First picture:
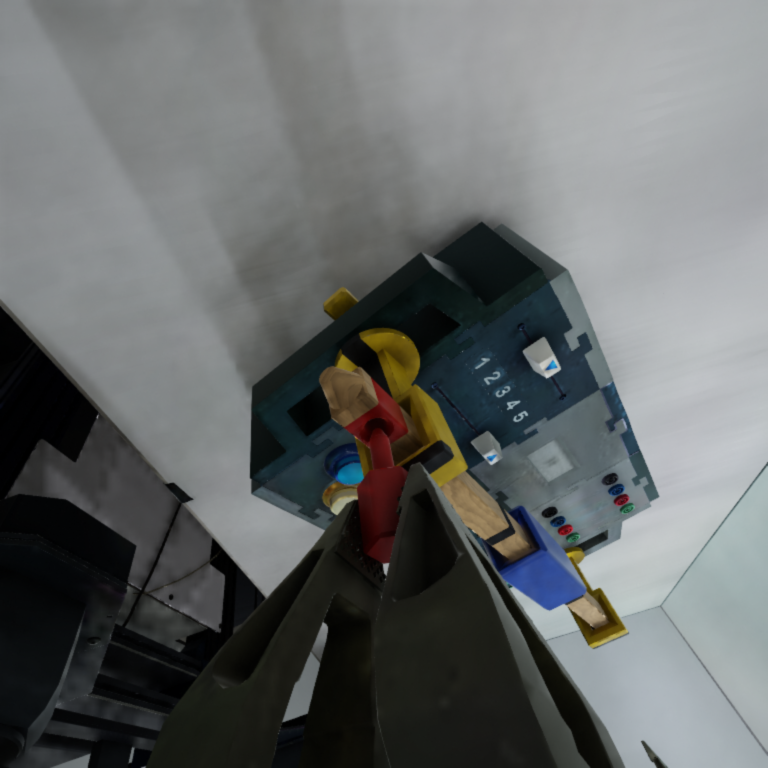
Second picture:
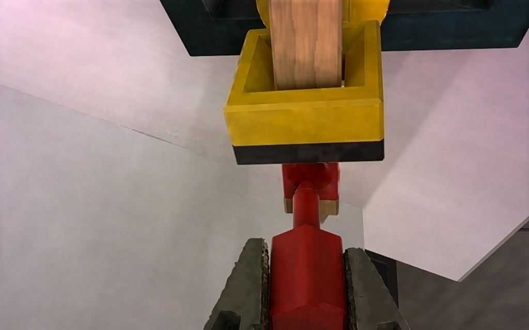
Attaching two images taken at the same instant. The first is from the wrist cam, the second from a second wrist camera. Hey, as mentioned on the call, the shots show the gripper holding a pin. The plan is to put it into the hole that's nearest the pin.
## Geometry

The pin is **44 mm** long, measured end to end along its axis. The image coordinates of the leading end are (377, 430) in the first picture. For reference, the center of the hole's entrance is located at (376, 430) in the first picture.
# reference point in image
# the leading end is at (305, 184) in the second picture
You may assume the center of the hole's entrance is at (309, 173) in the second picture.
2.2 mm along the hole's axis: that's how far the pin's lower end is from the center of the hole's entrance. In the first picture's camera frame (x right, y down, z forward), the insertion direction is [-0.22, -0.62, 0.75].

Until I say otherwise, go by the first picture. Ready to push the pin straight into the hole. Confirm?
No. Swing the pin's back end 5° right, pivoting on its leading end. Shift the pin 2.1 mm away from the camera. Then guide it straight in.
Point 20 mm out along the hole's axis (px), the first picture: (389, 473)
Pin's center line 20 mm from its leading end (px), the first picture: (385, 477)
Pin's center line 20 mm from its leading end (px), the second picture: (306, 240)
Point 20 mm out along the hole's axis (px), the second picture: (304, 228)
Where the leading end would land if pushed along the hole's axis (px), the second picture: (306, 178)
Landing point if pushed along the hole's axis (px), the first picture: (376, 426)
